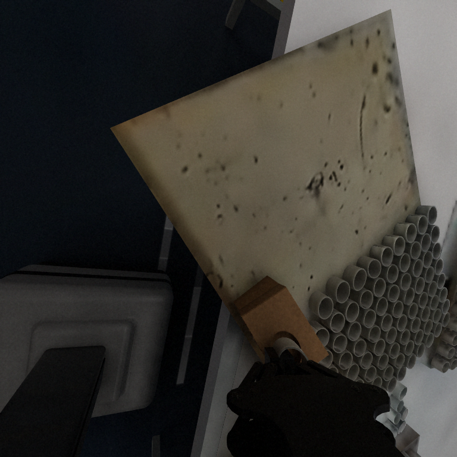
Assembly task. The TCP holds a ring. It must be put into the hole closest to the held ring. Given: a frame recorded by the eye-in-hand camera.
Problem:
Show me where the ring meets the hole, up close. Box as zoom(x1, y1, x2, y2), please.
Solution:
zoom(230, 300, 330, 400)
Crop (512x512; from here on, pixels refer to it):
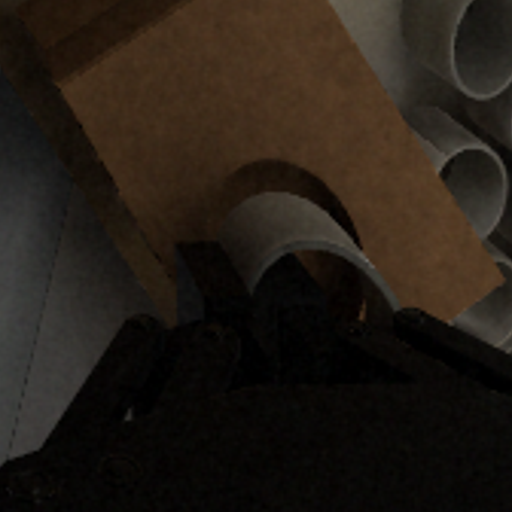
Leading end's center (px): x=290, y=290
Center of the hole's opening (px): x=285, y=256
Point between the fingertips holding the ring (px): x=225, y=288
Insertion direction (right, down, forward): [-0.02, 0.15, 0.99]
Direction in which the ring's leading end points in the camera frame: [-0.03, 0.13, 0.99]

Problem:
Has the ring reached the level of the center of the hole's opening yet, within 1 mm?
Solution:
No
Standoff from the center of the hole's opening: 8.9 mm
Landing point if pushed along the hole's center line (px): x=275, y=266

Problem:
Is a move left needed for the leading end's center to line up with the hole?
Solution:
No

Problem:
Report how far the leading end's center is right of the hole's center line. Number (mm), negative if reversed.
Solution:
-2.1
